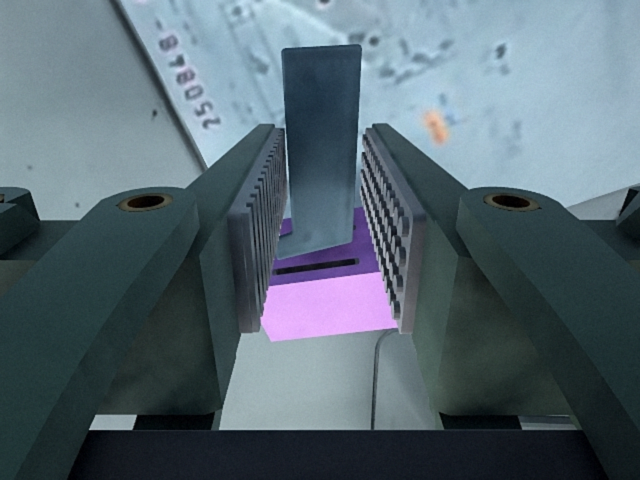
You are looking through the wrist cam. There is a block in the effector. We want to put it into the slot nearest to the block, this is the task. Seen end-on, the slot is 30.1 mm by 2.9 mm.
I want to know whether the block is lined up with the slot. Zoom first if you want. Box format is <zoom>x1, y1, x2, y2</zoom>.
<zoom>140, 0, 520, 380</zoom>
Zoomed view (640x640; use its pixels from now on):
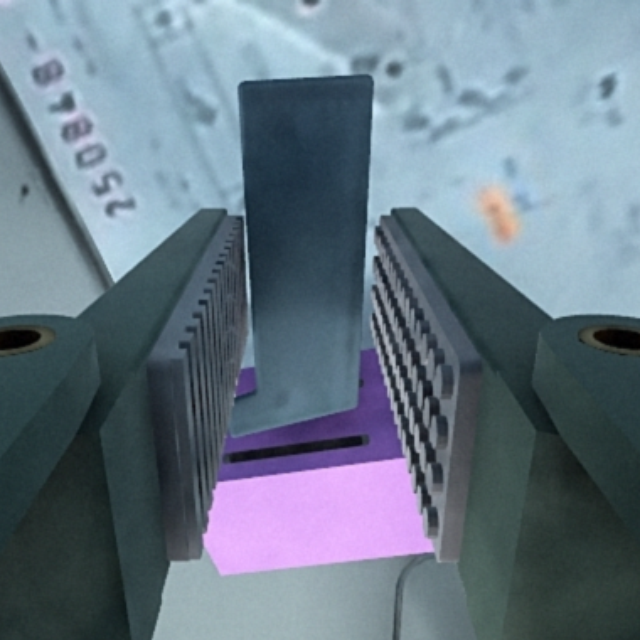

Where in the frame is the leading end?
(295,422)

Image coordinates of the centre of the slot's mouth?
(295,449)

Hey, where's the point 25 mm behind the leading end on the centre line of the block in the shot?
(298,312)

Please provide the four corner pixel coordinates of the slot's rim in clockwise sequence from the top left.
(229,453), (362,435), (362,445), (229,463)

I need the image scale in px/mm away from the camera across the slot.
3.4

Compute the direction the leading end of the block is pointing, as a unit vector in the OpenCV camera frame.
[-0.03, 0.84, 0.55]

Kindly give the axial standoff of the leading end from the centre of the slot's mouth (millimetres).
10.7

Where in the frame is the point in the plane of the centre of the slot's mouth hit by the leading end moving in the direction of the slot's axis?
(304,454)

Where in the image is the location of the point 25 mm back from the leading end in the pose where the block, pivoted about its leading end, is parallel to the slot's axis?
(267,331)

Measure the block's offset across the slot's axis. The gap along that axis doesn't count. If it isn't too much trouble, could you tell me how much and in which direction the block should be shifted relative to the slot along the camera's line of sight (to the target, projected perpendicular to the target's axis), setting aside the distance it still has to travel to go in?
2.3 mm away from the camera

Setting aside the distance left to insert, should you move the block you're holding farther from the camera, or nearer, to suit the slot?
Farther

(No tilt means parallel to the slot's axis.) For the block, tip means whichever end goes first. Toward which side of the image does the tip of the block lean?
Left

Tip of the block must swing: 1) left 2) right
2

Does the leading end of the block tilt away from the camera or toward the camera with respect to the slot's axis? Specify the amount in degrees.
10° toward

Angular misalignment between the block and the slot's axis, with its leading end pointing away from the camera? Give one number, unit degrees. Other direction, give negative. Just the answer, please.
-10

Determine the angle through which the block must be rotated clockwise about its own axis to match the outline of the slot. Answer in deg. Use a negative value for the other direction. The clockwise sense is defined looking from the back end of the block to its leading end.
25

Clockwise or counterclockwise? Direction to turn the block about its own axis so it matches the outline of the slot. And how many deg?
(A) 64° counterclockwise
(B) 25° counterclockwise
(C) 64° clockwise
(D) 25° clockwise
D

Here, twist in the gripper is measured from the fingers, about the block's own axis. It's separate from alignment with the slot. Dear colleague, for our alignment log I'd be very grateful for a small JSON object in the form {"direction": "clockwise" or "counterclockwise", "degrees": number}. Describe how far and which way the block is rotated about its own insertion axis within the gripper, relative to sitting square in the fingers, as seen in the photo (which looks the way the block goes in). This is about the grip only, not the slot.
{"direction": "counterclockwise", "degrees": 24}

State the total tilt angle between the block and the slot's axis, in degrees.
19
